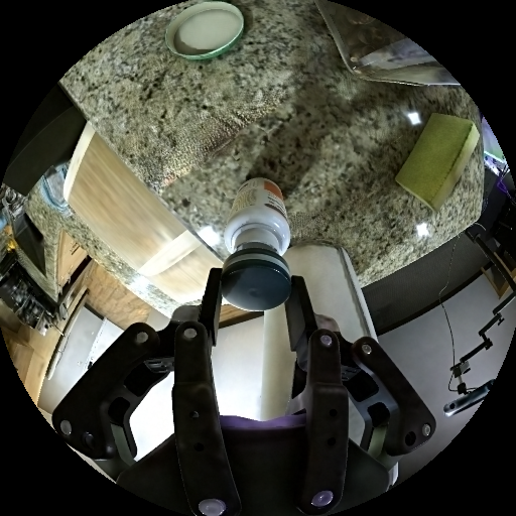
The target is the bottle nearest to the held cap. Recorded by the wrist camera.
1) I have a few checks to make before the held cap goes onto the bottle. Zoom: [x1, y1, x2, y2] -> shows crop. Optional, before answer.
[210, 190, 320, 300]
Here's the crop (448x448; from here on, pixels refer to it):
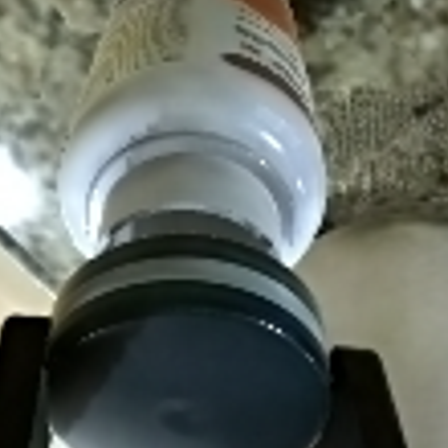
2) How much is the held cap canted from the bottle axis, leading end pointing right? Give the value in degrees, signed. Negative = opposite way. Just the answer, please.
0
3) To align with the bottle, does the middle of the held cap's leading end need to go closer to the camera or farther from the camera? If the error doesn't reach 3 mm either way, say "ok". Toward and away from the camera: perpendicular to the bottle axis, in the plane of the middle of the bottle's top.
ok
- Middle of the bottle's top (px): (186, 283)
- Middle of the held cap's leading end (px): (186, 342)
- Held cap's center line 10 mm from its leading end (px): (183, 395)
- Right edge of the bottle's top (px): (284, 289)
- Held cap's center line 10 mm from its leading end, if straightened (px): (183, 395)
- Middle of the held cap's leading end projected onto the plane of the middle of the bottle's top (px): (190, 276)
